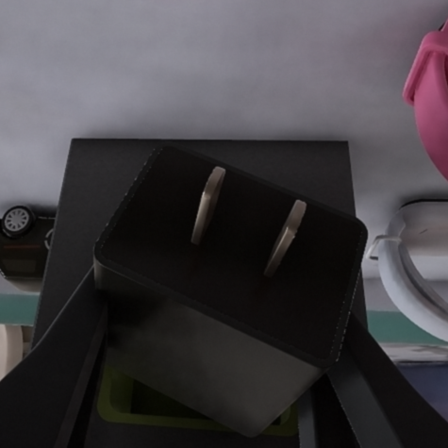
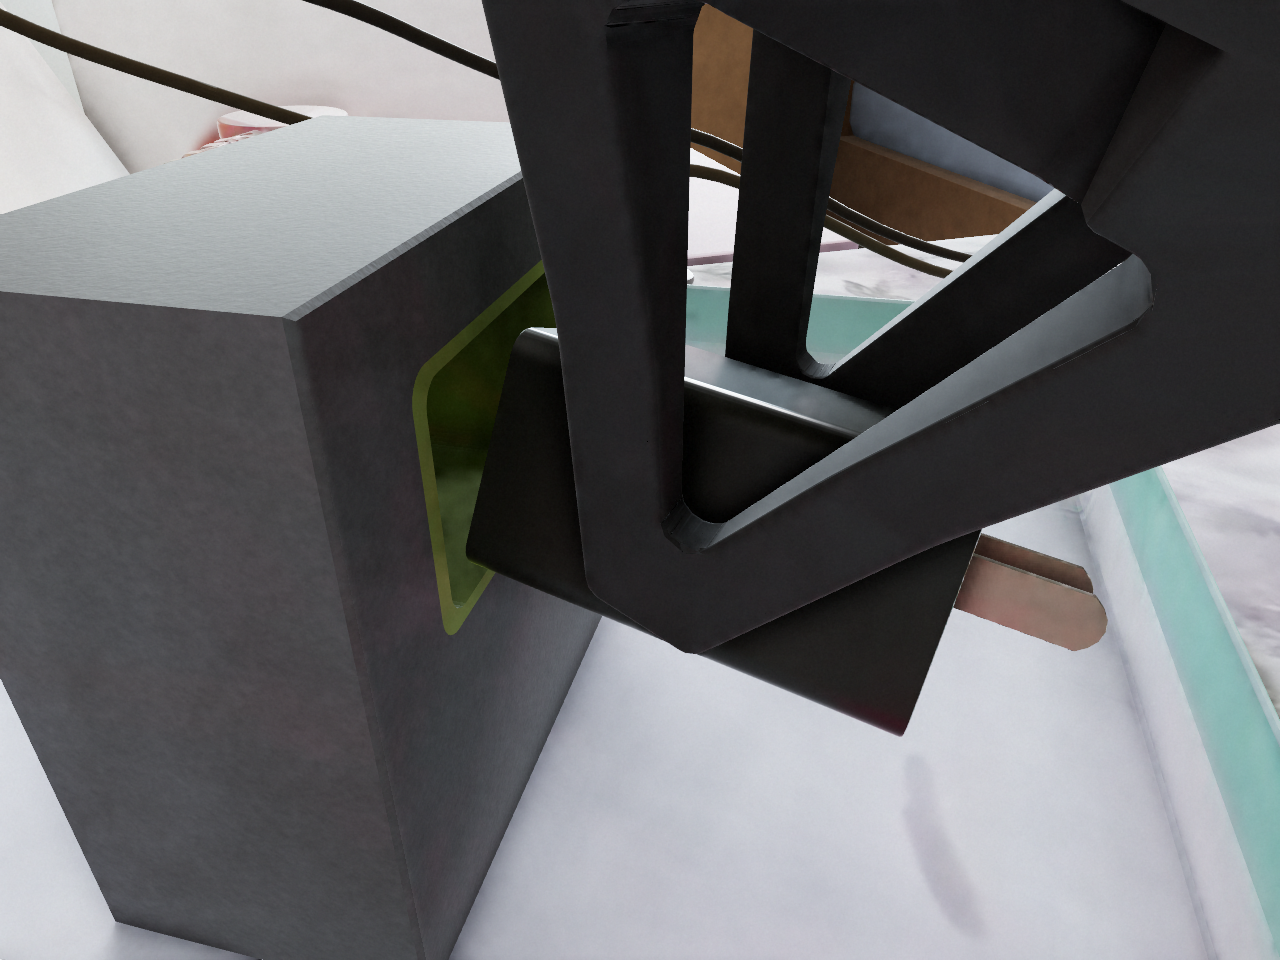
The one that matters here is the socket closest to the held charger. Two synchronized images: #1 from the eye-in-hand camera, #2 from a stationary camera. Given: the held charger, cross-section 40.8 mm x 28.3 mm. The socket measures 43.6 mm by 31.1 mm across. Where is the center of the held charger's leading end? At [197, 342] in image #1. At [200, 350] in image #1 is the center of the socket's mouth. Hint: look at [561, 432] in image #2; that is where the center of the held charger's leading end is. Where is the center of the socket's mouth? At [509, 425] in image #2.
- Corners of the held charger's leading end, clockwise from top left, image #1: [147, 259], [293, 327], [257, 443], [93, 358]
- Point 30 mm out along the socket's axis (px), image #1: [192, 321]
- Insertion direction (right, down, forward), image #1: [0.10, 0.52, 0.85]
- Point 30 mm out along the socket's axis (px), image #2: [733, 451]
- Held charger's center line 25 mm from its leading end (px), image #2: [739, 494]
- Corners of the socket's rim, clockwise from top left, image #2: [423, 385], [555, 262], [565, 451], [454, 619]
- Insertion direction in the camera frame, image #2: [-0.97, -0.12, 0.21]
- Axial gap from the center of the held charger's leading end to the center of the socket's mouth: 7.1 mm
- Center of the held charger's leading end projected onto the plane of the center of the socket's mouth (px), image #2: [510, 426]
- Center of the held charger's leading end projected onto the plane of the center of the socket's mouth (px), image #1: [198, 348]

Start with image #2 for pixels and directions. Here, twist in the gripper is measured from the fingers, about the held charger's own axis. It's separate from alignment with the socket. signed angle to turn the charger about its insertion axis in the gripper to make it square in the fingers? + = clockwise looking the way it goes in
-19°

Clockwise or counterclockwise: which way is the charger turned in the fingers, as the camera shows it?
clockwise

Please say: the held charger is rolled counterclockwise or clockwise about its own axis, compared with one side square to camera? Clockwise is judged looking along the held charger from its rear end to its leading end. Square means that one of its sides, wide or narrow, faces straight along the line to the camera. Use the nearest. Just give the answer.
Counterclockwise

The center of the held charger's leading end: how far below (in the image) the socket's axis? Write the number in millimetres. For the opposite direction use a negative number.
0.1

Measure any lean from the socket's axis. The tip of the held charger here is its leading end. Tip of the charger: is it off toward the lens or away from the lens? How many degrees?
Away from the lens, 5°

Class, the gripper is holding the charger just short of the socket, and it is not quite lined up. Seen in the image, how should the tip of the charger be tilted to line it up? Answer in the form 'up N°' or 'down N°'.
down 12°

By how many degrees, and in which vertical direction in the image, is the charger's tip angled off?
12° up

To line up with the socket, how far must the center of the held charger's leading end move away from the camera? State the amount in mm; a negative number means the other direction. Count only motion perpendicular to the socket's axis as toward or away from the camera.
-0.5

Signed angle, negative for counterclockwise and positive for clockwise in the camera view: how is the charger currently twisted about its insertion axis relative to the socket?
20°

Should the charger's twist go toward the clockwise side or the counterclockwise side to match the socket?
counterclockwise

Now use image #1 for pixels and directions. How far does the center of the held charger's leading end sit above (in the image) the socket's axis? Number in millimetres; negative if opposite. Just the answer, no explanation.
0.4
